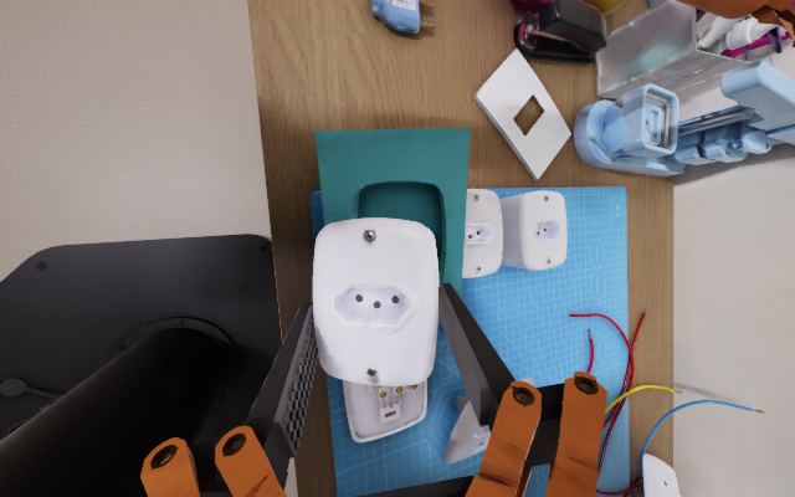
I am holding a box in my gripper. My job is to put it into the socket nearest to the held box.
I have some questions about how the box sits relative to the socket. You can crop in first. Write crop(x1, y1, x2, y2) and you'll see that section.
crop(190, 90, 530, 430)
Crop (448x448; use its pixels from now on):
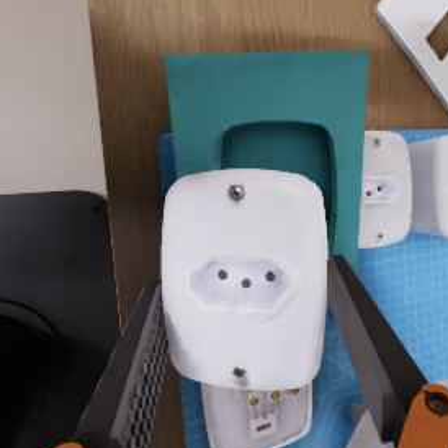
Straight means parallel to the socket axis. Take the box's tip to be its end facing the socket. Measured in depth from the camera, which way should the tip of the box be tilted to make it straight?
Toward the camera
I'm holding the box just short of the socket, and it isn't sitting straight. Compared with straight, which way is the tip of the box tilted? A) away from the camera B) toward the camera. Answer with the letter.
A
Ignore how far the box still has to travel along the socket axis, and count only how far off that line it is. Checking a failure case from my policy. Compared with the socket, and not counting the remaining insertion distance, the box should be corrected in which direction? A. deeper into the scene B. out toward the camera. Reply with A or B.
B
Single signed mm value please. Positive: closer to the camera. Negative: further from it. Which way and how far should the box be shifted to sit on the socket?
23.2
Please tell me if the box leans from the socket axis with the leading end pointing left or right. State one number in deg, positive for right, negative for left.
+10
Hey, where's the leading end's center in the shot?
(265, 257)
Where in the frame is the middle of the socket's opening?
(275, 203)
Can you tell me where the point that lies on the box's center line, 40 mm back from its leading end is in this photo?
(243, 278)
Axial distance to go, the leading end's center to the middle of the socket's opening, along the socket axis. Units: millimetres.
Hard to tell from this far: probably 12 to 31 mm. A closer look would settle it.
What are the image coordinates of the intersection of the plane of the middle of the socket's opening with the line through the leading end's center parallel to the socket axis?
(266, 245)
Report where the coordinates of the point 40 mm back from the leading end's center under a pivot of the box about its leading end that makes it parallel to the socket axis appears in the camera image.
(258, 302)
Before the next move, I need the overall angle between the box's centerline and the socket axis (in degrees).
16°
